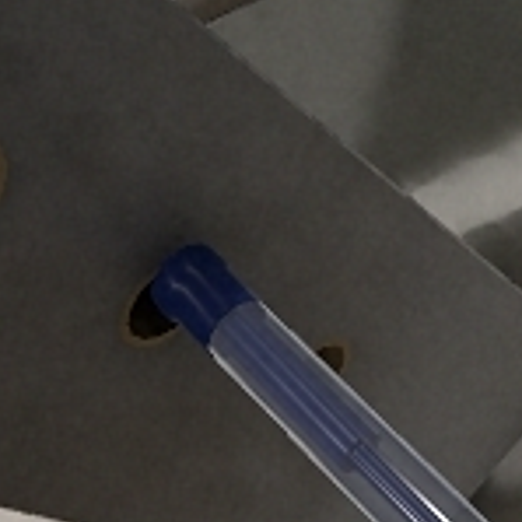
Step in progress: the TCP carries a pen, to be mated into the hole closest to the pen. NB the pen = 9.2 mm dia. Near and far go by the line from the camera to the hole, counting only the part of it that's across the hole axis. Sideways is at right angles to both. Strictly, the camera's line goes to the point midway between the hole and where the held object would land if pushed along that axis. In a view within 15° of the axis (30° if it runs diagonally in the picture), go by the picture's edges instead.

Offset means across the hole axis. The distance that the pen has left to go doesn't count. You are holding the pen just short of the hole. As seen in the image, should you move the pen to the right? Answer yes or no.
No

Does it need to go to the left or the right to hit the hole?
left

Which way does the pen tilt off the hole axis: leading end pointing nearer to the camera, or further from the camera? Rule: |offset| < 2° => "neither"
neither

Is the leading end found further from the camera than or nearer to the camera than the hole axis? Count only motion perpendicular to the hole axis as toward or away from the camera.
Nearer
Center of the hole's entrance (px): (166, 302)
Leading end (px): (183, 275)
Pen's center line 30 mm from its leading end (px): (360, 452)
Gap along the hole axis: 1.2 mm
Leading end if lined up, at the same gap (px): (172, 308)
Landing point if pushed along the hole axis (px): (176, 268)
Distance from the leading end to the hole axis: 4.8 mm
